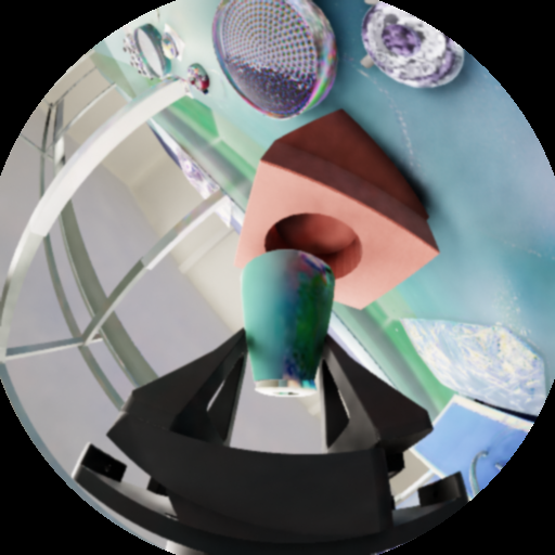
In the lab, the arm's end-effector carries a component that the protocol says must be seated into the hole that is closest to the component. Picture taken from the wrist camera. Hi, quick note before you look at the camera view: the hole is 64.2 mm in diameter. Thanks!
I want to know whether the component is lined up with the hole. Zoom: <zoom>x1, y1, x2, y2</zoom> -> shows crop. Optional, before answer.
<zoom>140, 110, 440, 410</zoom>
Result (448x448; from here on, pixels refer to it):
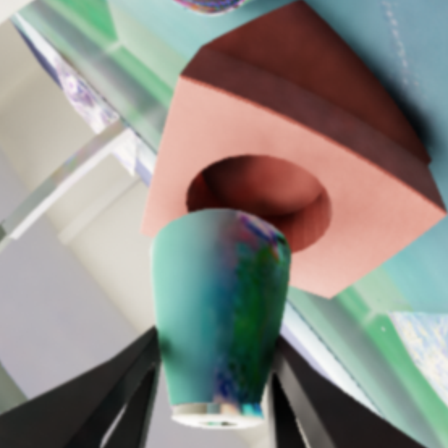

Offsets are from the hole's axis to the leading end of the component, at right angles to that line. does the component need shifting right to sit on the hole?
yes
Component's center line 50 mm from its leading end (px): [216, 362]
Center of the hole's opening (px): [258, 214]
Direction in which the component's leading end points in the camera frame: [0.06, -0.77, 0.64]
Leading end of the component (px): [220, 255]
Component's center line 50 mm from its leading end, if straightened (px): [197, 363]
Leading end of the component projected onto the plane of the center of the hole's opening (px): [225, 231]
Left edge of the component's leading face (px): [155, 250]

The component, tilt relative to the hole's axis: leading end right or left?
Left

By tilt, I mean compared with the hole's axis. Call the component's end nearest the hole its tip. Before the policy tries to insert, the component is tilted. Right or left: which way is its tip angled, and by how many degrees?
Left, 8 degrees
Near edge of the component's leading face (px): [225, 205]

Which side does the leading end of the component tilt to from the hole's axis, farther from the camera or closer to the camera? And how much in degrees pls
Farther, 5 deg

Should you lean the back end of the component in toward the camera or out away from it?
away

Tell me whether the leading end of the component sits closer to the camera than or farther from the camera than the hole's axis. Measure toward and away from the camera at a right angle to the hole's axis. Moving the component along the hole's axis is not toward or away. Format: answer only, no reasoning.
Farther

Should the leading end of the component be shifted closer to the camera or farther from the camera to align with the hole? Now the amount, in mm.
Closer, 16 mm
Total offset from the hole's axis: 21 mm
